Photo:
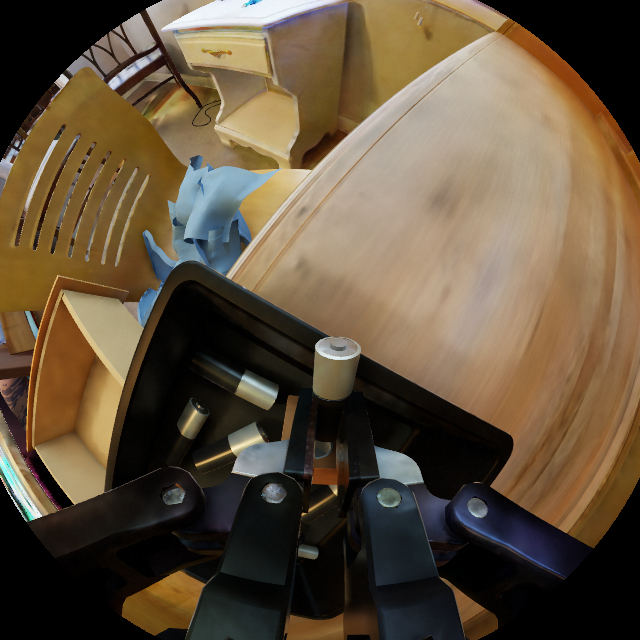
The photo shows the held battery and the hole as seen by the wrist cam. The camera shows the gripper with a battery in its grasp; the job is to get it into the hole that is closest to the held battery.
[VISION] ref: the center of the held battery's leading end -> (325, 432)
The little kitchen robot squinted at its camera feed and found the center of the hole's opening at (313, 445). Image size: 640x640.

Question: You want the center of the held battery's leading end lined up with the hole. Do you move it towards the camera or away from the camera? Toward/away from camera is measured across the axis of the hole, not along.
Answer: Towards

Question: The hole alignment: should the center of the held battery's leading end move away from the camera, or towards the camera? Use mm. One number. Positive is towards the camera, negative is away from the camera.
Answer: 2

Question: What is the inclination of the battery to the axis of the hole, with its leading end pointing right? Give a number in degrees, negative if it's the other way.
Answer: 0.7
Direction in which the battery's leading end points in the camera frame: [-0.06, 0.84, 0.55]
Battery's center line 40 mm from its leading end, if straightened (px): (339, 353)
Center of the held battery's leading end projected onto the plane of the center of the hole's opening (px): (323, 443)
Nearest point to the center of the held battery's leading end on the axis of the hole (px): (314, 435)
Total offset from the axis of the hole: 5 mm
